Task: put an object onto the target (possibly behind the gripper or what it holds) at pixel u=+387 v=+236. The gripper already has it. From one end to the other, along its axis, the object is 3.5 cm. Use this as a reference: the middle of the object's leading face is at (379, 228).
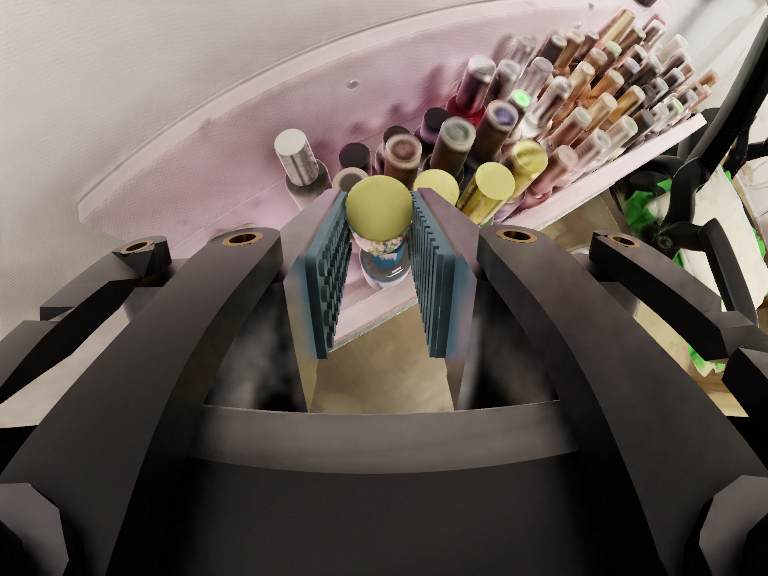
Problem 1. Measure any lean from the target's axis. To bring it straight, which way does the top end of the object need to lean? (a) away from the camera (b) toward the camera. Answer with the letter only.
a
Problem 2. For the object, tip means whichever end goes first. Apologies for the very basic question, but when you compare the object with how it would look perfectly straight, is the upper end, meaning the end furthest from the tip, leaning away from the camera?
No
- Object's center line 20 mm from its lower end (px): (379, 217)
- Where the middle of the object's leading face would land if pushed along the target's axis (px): (379, 236)
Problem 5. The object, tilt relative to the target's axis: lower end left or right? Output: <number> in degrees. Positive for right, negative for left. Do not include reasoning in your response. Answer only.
-0.7
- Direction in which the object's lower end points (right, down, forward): [-0.02, 0.00, 1.00]
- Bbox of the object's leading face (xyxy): [352, 203, 405, 254]
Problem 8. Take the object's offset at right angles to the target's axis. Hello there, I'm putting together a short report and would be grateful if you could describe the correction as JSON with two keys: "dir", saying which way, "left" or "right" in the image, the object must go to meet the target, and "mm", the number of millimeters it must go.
{"dir": "right", "mm": 3.6}
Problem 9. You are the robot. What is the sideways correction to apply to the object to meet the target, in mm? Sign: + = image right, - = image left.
+3.6 mm
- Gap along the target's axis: 11.1 mm
